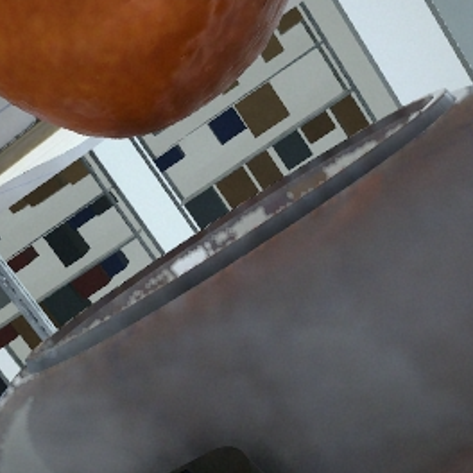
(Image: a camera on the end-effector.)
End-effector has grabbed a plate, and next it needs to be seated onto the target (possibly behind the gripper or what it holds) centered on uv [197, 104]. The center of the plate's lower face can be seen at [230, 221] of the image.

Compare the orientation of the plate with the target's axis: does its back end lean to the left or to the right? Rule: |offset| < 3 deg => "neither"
neither
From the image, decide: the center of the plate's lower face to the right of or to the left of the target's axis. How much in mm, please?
left, 8 mm
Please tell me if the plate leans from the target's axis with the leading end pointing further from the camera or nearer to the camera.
further
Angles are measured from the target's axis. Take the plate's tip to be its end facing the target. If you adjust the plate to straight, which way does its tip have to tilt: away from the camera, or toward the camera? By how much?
Toward the camera, 5 degrees
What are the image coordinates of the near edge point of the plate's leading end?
[233, 242]
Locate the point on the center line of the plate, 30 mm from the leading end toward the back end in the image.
[303, 335]
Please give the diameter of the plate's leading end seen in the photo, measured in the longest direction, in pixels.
504 px
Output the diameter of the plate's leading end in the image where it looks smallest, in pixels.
29 px
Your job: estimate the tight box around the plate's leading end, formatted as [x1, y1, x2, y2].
[23, 86, 446, 360]
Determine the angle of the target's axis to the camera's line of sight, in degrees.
89 deg
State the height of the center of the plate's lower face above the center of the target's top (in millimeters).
25 mm
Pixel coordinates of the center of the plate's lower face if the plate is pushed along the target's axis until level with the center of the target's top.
[165, 126]
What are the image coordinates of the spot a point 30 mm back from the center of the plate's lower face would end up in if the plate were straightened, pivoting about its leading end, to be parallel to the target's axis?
[304, 330]
